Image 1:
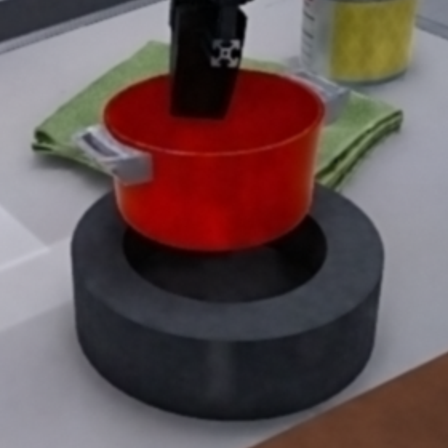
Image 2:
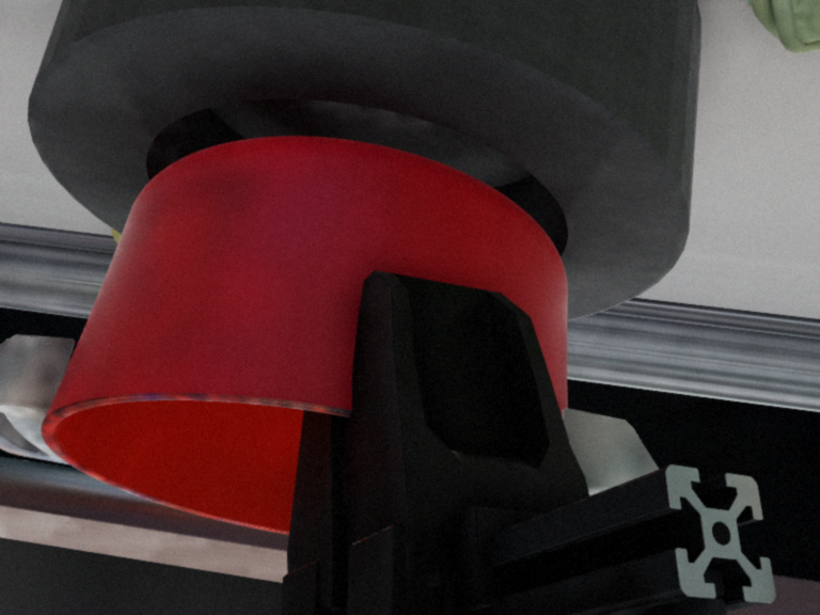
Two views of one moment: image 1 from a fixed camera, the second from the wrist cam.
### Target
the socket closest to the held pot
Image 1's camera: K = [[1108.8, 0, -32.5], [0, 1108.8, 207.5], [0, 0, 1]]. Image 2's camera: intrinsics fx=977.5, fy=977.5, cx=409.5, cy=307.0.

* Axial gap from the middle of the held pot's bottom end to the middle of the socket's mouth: 10.9 mm

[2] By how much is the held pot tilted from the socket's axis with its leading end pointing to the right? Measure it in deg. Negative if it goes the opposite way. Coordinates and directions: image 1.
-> 1

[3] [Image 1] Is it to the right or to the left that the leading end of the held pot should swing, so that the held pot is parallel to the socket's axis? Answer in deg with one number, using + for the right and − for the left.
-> -1
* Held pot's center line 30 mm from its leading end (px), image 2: [326, 395]
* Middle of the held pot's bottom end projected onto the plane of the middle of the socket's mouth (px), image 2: [363, 195]

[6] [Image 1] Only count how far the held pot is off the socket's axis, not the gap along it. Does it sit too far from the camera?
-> Yes.
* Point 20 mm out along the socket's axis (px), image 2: [339, 308]
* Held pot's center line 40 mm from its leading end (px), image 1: [211, 123]
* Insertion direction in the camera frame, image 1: [0.10, 0.84, 0.54]
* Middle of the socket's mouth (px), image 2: [357, 217]
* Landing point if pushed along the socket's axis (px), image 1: [212, 228]
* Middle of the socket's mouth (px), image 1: [222, 241]
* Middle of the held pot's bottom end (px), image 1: [212, 207]
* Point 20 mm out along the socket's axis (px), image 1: [223, 202]
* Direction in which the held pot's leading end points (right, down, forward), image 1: [0.11, 0.87, 0.48]

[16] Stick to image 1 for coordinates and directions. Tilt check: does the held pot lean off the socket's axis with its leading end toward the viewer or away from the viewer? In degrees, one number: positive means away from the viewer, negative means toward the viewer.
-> -4

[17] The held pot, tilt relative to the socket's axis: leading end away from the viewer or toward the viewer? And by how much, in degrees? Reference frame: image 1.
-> Toward, 4°
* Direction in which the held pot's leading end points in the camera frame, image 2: [0.13, -0.90, 0.41]
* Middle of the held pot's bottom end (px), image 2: [353, 246]
